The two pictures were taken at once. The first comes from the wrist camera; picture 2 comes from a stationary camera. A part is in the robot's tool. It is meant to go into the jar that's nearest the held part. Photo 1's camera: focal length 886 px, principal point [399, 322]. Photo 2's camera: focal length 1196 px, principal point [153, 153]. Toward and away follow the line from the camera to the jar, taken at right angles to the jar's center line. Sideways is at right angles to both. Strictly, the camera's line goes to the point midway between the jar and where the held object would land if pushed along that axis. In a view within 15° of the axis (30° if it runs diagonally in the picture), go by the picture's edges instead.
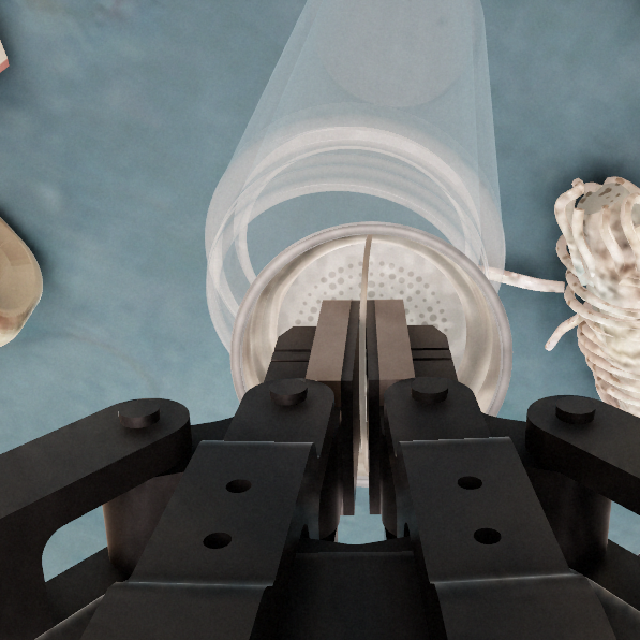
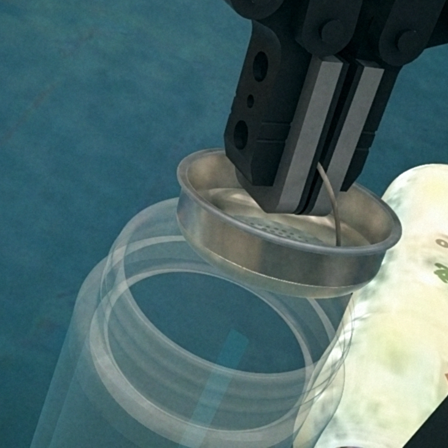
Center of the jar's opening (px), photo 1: [345, 308]
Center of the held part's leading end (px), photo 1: [371, 335]
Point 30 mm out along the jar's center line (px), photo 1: [328, 403]
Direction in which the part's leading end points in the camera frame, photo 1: [-0.03, -0.31, 0.95]
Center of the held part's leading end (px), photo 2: [272, 254]
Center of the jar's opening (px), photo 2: [236, 280]
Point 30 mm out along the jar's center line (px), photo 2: [278, 184]
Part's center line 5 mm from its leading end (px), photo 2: [277, 235]
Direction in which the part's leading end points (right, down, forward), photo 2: [-0.23, 0.91, 0.35]
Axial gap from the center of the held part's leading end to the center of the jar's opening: 8.4 mm
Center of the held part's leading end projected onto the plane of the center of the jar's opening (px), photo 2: [260, 280]
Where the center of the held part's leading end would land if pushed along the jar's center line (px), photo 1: [374, 310]
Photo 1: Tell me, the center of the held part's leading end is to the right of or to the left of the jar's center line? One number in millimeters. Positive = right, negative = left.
6.1
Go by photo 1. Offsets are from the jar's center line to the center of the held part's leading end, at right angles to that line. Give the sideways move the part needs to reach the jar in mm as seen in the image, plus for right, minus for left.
-6.1 mm
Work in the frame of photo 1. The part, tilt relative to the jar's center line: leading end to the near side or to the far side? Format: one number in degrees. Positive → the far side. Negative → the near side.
17.7
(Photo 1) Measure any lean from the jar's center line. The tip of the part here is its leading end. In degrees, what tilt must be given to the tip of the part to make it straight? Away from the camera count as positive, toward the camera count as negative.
-17.7°
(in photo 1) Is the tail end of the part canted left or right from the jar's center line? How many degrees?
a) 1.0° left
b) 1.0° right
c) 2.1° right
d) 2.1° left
c
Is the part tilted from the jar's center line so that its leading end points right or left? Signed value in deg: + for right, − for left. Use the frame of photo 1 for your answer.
-2.1
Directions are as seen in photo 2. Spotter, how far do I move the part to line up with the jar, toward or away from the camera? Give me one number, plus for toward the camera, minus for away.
+3.5 mm
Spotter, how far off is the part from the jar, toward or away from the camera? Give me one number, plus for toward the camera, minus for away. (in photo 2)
-3.5 mm
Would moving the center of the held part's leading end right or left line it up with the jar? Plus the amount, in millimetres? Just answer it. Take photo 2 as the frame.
Left, 5.1 mm
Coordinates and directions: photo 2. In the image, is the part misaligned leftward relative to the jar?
No
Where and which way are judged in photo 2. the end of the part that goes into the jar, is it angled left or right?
right
